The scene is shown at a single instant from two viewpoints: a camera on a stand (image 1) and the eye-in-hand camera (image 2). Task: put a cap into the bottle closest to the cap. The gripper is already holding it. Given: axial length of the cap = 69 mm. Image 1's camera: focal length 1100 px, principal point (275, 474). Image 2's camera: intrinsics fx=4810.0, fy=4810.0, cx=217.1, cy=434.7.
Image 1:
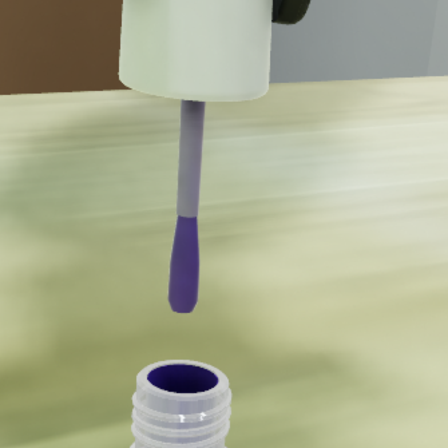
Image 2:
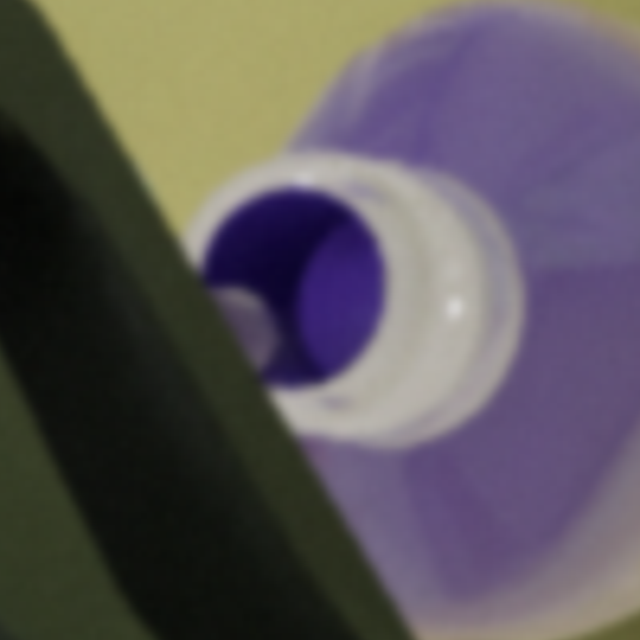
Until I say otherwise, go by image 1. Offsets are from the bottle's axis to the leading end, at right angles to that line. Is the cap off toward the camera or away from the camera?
away from the camera

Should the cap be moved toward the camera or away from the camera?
toward the camera
